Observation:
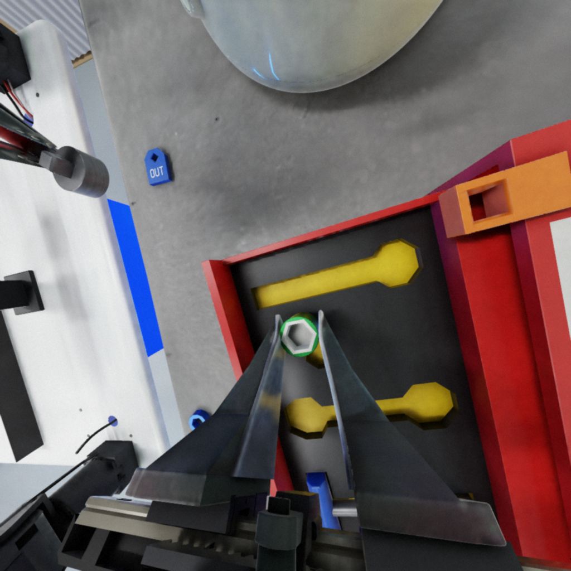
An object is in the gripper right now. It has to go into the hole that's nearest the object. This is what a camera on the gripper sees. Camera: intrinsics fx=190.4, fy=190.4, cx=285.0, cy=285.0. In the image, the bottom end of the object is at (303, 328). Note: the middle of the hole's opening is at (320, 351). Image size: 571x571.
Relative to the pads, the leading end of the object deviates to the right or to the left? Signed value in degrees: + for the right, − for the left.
0

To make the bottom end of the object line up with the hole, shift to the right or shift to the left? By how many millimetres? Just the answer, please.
13.1 mm right

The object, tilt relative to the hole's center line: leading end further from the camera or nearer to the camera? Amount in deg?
9° further

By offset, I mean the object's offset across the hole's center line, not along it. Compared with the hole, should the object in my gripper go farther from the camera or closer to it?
It should go farther from the camera.

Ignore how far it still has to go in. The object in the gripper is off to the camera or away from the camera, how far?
To the camera, 15.4 mm.

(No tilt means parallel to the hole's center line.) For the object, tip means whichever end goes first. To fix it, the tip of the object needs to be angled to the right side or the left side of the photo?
It needs to be angled to the left side.

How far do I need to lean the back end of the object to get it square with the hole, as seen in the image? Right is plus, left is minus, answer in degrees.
3°

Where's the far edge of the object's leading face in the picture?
(301, 345)

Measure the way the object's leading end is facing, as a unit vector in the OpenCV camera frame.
[0.22, 0.04, 0.98]

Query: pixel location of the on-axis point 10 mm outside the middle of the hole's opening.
(320, 358)

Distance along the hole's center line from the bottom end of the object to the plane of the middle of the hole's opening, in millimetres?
3.6 mm

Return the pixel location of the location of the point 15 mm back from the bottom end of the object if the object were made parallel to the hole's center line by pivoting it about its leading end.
(301, 337)

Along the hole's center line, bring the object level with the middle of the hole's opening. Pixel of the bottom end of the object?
(304, 326)
